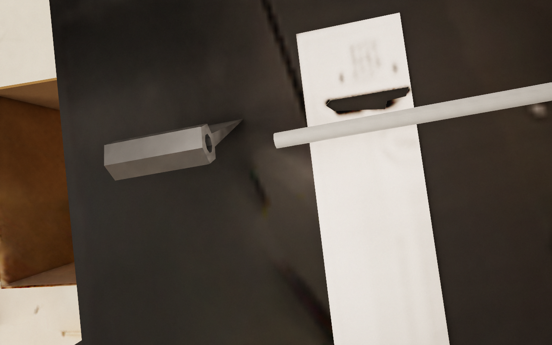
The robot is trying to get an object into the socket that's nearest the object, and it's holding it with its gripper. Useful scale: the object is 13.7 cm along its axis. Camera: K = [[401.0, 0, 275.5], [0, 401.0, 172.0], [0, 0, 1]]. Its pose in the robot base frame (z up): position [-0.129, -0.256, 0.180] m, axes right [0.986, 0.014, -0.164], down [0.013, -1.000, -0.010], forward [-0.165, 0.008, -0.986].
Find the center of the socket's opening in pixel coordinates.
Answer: (208, 143)
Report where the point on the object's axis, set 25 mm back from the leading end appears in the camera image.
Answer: (363, 125)
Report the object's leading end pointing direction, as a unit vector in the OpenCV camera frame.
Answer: [-0.96, 0.15, 0.23]
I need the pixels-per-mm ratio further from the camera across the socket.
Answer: 1.0
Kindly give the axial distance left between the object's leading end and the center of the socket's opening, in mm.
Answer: 23 mm
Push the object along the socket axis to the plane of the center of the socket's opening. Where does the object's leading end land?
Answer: (200, 154)
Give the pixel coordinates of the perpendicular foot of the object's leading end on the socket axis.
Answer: (278, 130)
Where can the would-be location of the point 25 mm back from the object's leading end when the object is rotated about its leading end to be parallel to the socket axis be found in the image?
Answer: (363, 125)
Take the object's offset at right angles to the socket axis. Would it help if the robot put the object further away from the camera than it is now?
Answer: Yes
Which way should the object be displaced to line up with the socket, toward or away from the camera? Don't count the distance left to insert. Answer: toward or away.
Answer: away
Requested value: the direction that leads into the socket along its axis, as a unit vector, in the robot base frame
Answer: [-0.98, -0.18, 0.00]
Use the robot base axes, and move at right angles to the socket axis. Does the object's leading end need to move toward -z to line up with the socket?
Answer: yes
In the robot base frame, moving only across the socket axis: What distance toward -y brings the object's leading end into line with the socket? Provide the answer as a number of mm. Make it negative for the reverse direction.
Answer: -4
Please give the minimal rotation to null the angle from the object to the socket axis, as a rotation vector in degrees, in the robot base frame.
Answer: [-1, 4, 1]
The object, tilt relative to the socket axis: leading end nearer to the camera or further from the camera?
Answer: further
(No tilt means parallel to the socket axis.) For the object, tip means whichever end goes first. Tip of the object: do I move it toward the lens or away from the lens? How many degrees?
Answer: Toward the lens, 4.0°
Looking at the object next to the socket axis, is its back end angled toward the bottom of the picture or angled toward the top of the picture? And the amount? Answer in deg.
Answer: 0.0°
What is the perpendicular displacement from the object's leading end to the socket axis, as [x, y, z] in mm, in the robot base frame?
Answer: [-0.7, 4.0, -8.8]
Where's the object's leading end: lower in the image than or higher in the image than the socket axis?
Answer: lower
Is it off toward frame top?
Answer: No
